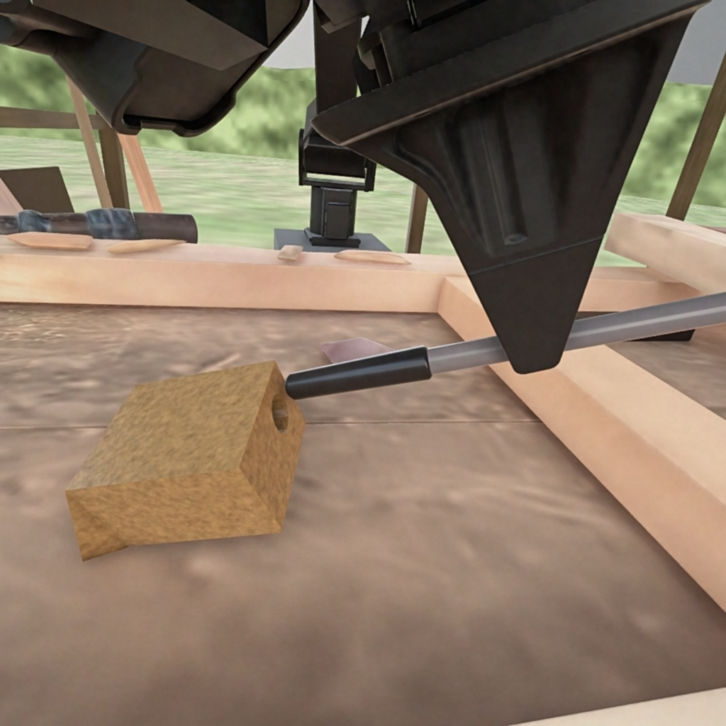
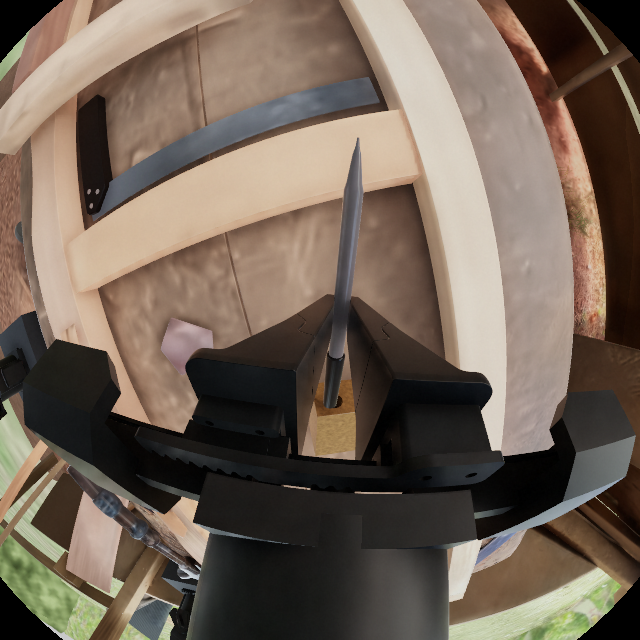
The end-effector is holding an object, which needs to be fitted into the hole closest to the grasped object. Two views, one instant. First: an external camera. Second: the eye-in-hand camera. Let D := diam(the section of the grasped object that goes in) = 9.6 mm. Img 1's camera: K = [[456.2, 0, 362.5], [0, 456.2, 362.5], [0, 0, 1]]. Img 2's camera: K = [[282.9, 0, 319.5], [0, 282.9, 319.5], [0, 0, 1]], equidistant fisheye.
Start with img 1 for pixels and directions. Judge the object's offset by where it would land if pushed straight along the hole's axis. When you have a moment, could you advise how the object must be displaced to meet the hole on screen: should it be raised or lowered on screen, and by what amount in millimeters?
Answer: Lowered, 7 mm

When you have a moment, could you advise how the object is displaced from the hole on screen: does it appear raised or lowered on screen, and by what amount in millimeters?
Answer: Raised, 7 mm
